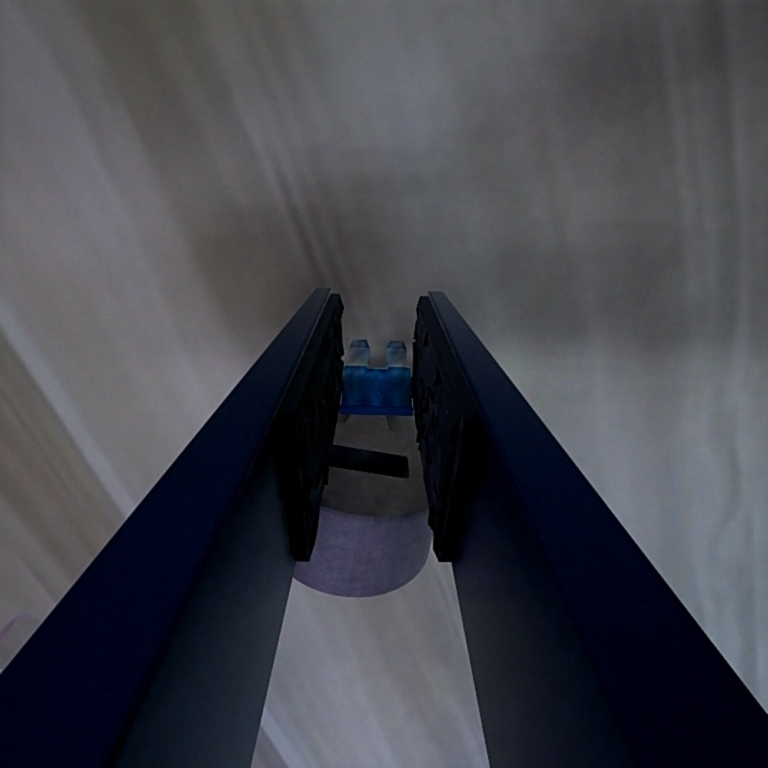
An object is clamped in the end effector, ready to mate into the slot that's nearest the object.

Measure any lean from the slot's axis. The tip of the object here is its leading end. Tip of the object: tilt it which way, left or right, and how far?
8° to the left
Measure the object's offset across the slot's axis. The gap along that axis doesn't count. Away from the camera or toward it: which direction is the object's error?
Away from the camera.
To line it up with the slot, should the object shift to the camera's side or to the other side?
the camera's side
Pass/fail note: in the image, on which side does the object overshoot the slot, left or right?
Right
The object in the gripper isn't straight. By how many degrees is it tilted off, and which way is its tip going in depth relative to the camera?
8°, tip toward the camera
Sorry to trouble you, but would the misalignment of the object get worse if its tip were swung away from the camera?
No
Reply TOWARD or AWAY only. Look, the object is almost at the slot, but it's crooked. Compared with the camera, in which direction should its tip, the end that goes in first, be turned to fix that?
AWAY
